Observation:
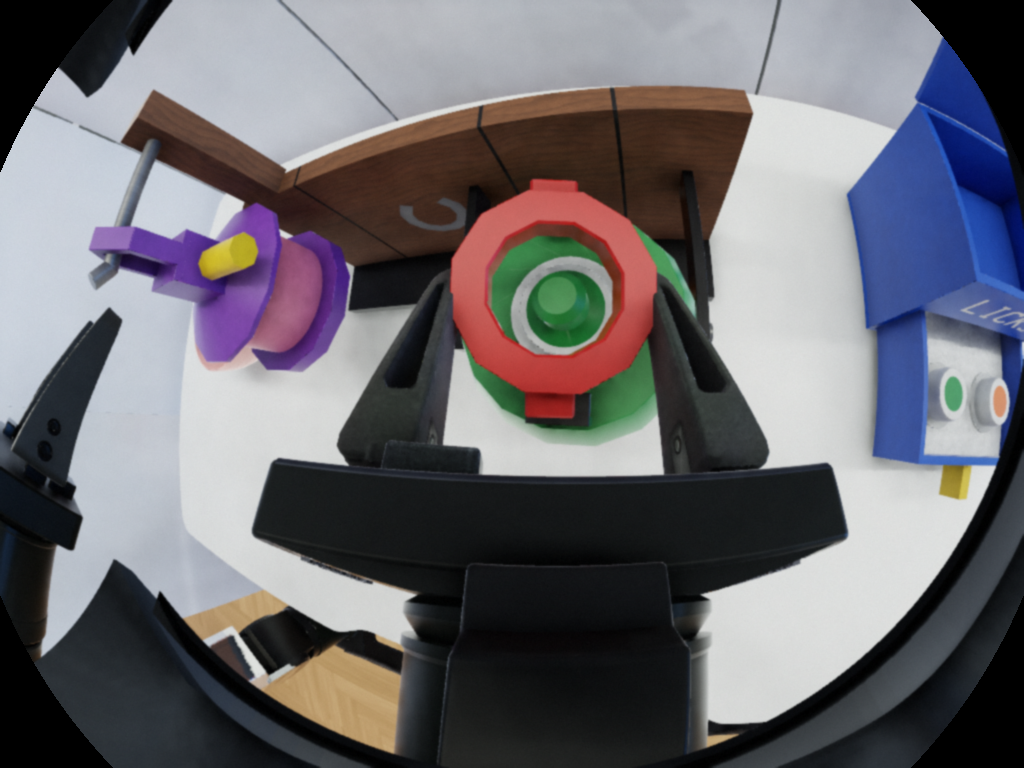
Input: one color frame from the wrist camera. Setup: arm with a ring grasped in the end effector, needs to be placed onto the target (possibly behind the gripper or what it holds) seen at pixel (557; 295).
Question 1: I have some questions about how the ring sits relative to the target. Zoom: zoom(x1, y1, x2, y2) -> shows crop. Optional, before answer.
zoom(330, 160, 720, 550)
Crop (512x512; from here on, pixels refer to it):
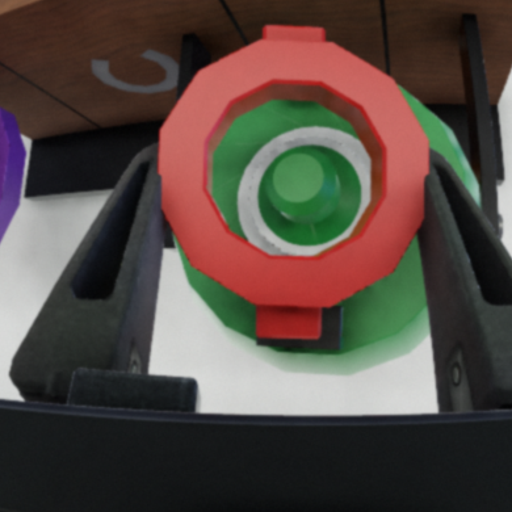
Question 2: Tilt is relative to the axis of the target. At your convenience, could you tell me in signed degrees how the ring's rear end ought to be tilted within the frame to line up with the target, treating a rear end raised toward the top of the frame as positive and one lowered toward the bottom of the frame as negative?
+9°
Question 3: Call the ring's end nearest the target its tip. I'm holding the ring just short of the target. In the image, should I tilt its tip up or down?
Down
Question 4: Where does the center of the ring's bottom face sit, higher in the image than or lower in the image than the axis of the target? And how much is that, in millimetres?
3 mm lower
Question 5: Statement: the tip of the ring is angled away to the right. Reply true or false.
false
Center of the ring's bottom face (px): [292, 176]
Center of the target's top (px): [298, 177]
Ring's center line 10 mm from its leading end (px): [294, 169]
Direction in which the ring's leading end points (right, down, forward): [0.04, -0.08, 1.00]
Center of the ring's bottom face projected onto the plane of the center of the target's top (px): [299, 188]
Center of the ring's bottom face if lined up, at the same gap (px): [290, 165]
